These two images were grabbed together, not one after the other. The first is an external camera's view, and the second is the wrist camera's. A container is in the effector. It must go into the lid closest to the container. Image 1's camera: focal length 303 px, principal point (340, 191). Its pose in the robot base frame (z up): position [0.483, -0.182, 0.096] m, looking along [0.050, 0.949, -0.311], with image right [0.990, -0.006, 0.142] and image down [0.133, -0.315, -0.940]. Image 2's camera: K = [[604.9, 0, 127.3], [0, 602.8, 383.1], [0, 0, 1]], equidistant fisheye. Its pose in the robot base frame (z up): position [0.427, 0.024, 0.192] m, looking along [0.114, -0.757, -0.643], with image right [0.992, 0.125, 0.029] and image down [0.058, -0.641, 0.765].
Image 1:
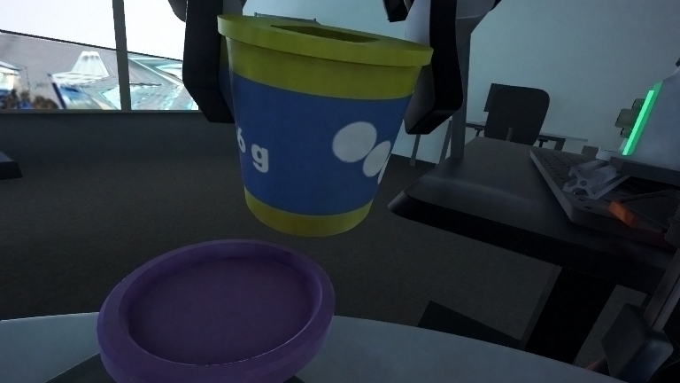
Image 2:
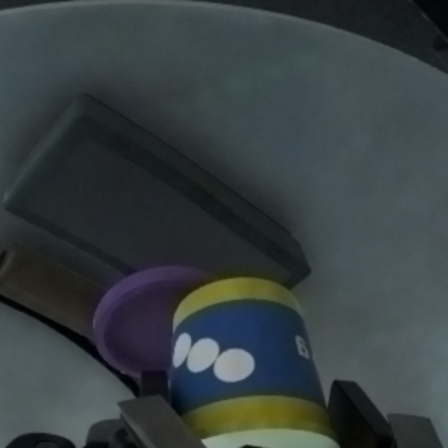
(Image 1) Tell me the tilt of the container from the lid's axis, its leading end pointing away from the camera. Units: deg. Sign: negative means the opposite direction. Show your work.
If it were straight, the container would be seen about 70° from end-on
It's seen about 57° from end-on
Its tail end leans 70 - 57 = 13° towards the camera, so its leading end points away from the camera
Final answer: +13
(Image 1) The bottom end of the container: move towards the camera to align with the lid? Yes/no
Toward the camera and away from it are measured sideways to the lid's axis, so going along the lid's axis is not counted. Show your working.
Image 1: leading end at (309, 199), lid at (231, 286)
Image 2: leading end at (236, 314), lid at (168, 334)
Let g be the gap along the axis, d the offset away from image 1's camera, and s the offset to the right in image 1
s ≈ 18.9 mm
In image 1 it looks 24.6 mm out along the axis: 0.81 g + 0.59 d - 0.08 s = 24.6
In image 2 it looks -3.9 mm out along the axis: 0.71 g - 0.7 d + 0.07 s = -3.9
Solving: g = 15.4 mm, d = 23.1 mm
Final answer: Yes
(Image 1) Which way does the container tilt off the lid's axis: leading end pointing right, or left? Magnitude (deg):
Right, 2°
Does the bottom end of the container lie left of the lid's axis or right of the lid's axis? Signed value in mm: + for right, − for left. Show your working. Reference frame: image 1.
Leading end at (309, 199), lid at (231, 286)
Gap along the axis ≈ 15.6 mm
Pushed straight in, it lands at (304, 243)
Its miss has a component of 67.4 px right
Scale that way ≈ 3.57 px/mm
Offset = 67.4 / 3.57 = 18.9 mm
Final answer: +18.9
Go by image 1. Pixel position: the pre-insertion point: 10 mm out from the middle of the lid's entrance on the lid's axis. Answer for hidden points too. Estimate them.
(233, 250)
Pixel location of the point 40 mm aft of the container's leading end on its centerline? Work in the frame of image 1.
(324, 62)
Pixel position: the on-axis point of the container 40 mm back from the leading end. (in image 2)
(249, 438)
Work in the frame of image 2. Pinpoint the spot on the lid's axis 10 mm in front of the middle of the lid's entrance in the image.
(170, 355)
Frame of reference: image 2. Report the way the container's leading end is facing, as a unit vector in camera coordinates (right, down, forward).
[0.00, -0.89, 0.46]
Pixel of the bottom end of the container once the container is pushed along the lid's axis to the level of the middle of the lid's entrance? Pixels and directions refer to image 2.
(228, 280)
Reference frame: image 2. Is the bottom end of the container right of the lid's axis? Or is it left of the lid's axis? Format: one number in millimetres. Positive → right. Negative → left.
+22.5
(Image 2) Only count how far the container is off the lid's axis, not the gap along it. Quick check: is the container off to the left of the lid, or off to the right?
It's off to the right.
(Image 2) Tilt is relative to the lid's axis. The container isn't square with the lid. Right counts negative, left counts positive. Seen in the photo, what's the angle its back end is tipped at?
4°
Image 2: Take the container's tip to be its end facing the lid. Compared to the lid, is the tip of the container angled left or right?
Right.
